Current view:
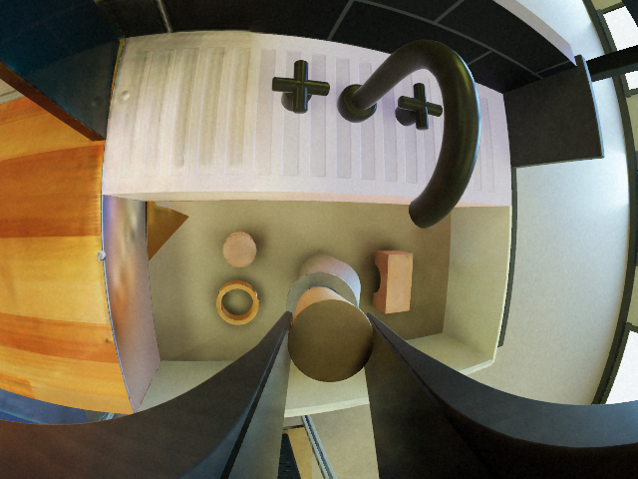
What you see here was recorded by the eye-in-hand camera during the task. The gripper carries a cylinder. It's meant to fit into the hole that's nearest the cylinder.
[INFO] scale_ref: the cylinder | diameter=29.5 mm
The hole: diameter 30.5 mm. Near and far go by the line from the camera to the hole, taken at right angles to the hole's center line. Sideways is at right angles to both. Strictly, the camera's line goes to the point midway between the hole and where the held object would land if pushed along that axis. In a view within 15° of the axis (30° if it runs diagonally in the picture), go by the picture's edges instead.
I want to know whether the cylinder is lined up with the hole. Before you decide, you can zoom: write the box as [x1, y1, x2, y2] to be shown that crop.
[190, 240, 390, 440]
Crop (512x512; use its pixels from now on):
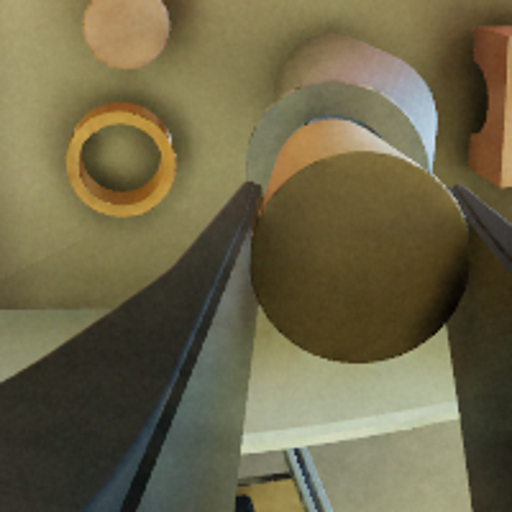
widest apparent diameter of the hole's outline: 118 px
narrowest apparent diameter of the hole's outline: 110 px
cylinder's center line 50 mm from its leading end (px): [344, 210]
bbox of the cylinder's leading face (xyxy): [274, 119, 390, 233]
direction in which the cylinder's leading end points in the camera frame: [-0.04, 0.12, 0.99]
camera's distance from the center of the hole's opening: 19.1 cm
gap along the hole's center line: 4 mm
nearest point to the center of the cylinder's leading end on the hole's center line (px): [333, 177]
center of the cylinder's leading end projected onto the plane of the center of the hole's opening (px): [335, 172]

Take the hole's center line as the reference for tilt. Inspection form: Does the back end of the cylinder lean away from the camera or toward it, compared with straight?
The back end leans 15.0° toward the camera.

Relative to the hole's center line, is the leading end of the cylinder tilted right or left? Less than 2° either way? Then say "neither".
left

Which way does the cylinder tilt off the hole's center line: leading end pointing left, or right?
left
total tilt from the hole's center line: 15.9°
